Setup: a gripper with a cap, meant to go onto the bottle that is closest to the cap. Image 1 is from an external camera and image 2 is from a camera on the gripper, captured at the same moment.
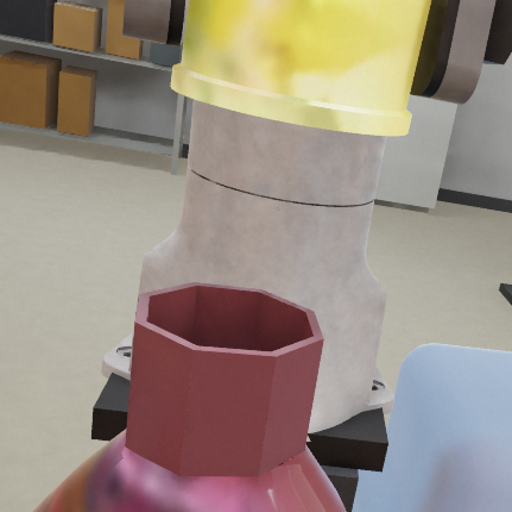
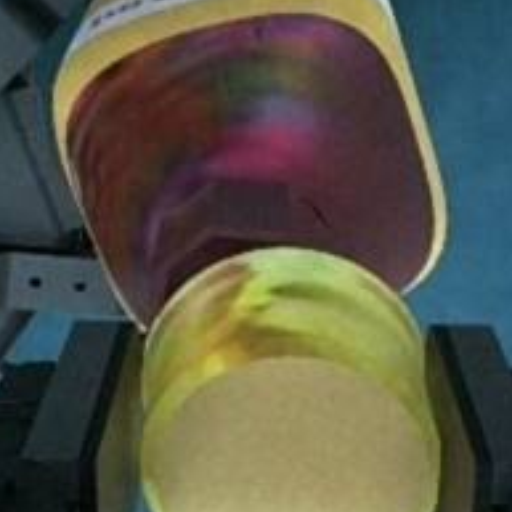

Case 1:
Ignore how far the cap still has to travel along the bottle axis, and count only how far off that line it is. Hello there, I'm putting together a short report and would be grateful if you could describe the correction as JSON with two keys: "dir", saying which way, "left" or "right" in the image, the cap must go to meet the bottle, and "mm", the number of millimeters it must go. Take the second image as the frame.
{"dir": "left", "mm": 5.8}
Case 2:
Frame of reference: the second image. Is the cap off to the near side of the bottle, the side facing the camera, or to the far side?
near
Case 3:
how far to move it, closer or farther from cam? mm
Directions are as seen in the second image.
farther, 6.6 mm
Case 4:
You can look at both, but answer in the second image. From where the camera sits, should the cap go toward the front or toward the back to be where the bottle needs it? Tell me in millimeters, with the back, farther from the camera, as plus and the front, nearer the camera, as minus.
+6.6 mm
